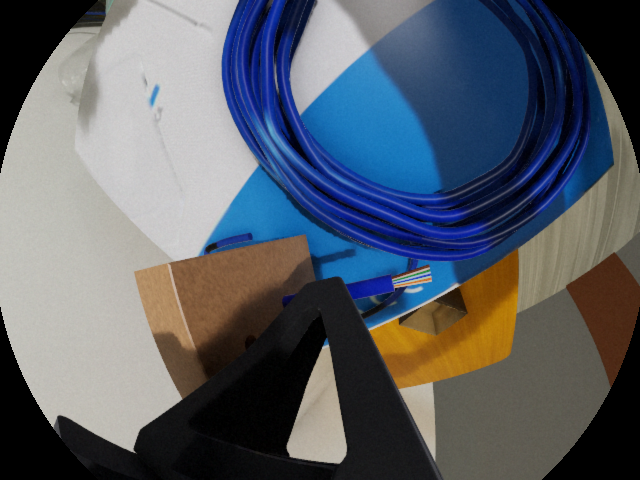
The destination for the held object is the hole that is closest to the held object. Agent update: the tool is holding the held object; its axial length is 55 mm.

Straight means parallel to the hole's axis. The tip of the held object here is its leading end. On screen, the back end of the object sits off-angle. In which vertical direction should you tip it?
Down
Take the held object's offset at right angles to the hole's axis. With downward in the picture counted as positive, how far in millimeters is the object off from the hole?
-17 mm
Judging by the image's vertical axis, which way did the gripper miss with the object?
Up
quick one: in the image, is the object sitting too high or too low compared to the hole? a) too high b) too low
a
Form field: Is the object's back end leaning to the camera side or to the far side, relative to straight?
The back end leans 4.1° to the camera side.
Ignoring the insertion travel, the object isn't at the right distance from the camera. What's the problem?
It's too far from the camera.
